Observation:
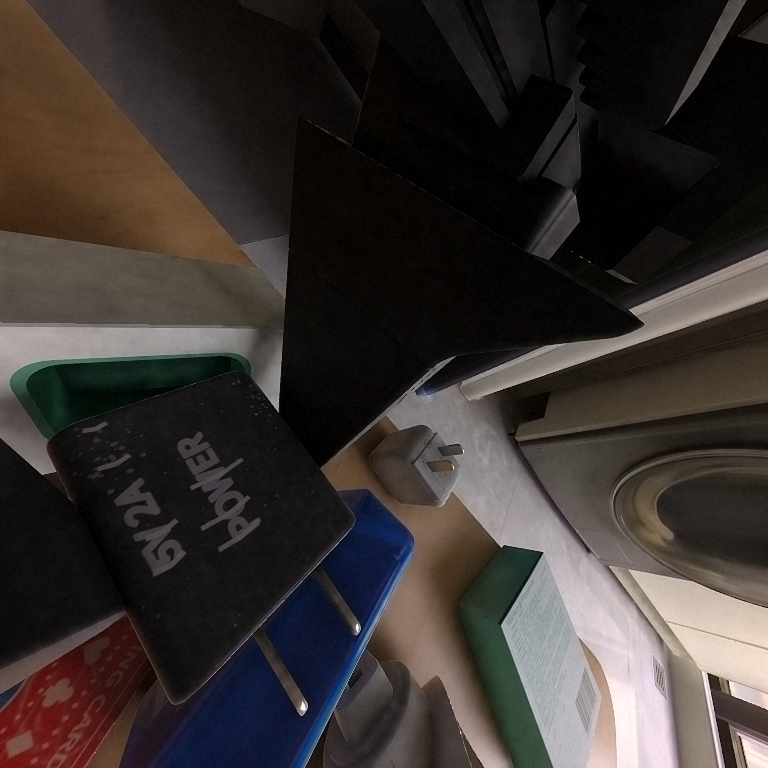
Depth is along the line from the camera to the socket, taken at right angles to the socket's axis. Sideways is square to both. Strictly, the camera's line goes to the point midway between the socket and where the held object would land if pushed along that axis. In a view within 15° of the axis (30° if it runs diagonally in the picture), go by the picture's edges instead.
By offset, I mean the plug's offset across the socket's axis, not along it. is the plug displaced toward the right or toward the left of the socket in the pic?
toward the right

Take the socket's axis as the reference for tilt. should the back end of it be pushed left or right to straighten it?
left

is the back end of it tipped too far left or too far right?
right

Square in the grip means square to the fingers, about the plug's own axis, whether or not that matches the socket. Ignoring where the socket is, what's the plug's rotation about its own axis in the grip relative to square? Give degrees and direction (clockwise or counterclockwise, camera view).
5° counterclockwise

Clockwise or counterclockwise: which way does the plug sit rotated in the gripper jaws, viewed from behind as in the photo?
Counterclockwise

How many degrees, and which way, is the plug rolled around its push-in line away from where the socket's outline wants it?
4° counterclockwise.

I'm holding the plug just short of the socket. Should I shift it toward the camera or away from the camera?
I should shift it away from the camera.

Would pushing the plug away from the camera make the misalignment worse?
No

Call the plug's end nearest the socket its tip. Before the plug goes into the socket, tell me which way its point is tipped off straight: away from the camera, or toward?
Toward

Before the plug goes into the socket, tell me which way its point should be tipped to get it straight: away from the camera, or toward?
Away
